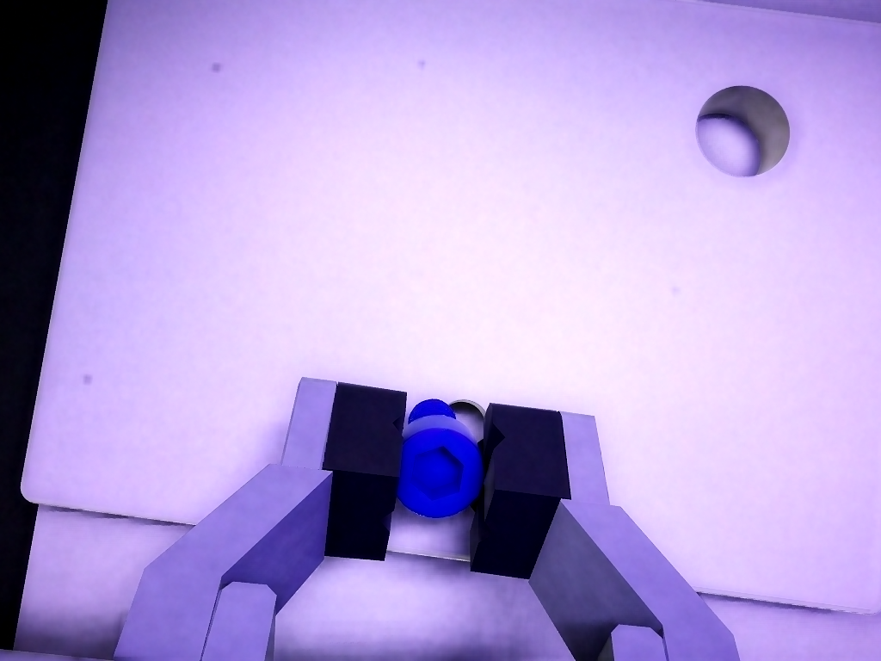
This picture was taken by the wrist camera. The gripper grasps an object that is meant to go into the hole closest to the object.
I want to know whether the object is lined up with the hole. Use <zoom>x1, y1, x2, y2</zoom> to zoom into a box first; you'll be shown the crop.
<zoom>350, 340, 550, 540</zoom>
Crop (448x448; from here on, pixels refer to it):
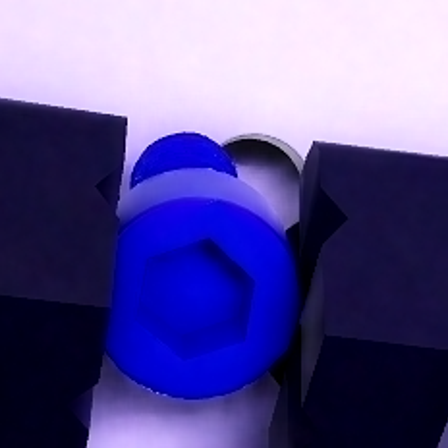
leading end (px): [184, 184]
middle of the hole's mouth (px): [254, 193]
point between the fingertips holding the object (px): [204, 181]
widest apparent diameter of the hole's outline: 117 px
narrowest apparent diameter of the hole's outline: 114 px
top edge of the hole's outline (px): [254, 134]
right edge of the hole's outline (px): [312, 193]
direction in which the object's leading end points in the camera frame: [-0.04, -0.13, 0.99]
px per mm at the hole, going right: 12.9

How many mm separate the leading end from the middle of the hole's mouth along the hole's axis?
Unclear from nearly end-on: probably 0 to 10 mm. A side view would help.
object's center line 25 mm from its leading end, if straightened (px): [180, 187]
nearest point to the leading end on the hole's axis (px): [255, 193]
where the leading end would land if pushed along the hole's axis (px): [184, 184]

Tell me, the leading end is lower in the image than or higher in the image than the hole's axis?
higher

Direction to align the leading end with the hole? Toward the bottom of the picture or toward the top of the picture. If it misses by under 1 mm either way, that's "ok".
ok

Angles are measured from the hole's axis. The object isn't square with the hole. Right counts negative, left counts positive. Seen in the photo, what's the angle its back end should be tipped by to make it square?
2.5°

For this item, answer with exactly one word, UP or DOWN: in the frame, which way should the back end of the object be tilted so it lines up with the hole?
UP
